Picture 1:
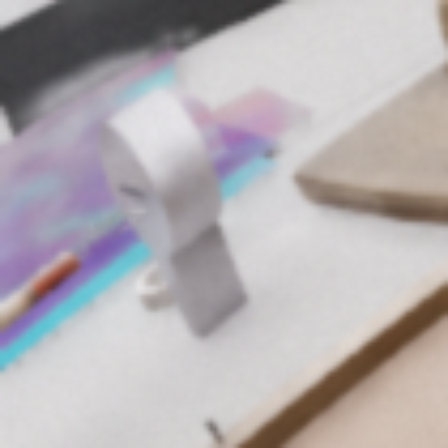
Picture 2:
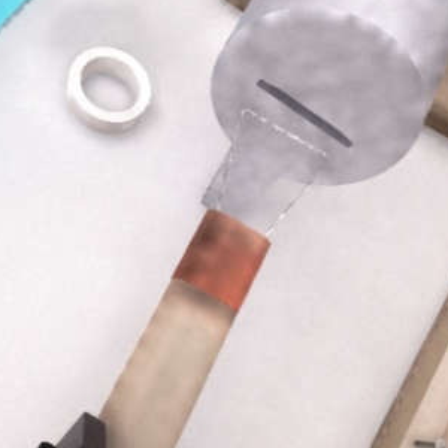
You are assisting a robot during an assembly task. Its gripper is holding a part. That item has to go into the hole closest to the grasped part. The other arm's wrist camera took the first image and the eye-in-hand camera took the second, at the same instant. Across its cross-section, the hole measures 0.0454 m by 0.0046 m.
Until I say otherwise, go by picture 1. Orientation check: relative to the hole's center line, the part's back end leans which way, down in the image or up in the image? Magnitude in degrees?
Down, 1°
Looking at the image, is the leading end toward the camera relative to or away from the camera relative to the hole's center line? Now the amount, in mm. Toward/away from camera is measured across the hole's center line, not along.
Away, 3.9 mm
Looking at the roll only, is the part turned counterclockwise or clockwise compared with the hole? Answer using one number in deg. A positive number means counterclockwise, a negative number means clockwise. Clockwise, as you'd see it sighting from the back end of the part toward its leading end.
+6
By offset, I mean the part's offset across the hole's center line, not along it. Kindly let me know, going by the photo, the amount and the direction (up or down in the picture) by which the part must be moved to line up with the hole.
Up, 9.2 mm
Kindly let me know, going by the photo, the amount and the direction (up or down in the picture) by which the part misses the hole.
Down, 9.2 mm
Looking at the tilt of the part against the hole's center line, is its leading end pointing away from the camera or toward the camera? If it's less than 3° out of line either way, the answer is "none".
none
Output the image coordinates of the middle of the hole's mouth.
(133, 192)
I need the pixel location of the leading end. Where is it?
(135, 210)
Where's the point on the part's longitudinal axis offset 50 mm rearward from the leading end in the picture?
(72, 261)
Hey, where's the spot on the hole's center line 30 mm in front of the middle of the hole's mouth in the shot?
(94, 221)
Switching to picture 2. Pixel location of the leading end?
(287, 132)
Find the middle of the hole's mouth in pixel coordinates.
(306, 113)
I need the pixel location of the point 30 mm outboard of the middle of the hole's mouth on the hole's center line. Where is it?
(277, 172)
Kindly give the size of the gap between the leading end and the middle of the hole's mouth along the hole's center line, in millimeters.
2.7 mm
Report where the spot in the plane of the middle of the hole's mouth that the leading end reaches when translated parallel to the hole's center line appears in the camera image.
(290, 127)
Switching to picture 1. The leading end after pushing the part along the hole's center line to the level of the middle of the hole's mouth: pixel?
(139, 208)
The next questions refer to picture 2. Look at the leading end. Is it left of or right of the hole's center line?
Left
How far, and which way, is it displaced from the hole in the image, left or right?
3.3 mm left
